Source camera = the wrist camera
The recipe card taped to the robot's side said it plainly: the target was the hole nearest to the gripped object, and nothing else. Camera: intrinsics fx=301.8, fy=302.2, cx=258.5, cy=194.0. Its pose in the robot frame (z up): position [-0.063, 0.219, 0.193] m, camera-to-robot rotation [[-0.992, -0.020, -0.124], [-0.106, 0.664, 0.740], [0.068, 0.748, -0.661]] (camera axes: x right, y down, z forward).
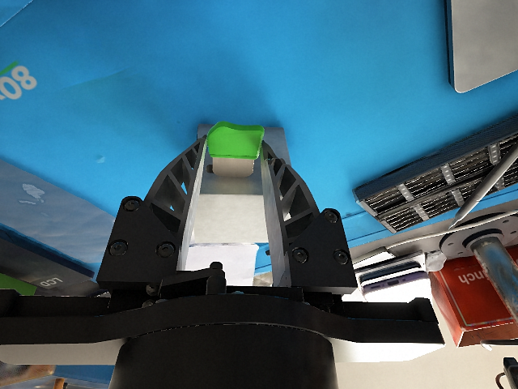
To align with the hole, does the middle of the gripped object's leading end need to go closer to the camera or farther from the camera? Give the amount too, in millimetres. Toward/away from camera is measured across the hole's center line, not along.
7 mm farther
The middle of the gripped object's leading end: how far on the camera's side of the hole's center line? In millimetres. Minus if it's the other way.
7
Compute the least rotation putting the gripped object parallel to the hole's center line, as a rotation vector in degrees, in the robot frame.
[13, 0, 0]
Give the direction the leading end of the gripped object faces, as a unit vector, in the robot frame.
[-0.01, 0.98, -0.22]
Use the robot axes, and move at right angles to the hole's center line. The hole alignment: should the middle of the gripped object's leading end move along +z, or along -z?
-z
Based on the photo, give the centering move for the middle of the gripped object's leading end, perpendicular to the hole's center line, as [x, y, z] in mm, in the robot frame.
[1.6, 0.0, -7.0]
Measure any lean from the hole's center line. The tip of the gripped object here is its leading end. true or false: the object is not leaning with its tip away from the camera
false
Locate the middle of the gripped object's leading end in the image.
(232, 176)
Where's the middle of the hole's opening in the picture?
(229, 169)
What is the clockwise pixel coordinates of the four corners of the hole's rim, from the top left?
(206, 164), (253, 165), (253, 174), (205, 172)
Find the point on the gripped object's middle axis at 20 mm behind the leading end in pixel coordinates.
(233, 157)
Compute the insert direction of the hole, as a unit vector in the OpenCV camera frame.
[-0.11, 0.66, 0.74]
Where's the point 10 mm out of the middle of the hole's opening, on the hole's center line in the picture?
(230, 157)
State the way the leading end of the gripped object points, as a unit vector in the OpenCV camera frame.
[-0.11, 0.49, 0.87]
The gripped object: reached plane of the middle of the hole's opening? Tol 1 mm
yes
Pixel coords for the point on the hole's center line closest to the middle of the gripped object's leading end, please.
(229, 168)
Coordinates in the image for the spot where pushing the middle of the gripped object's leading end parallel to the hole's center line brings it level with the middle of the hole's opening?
(232, 177)
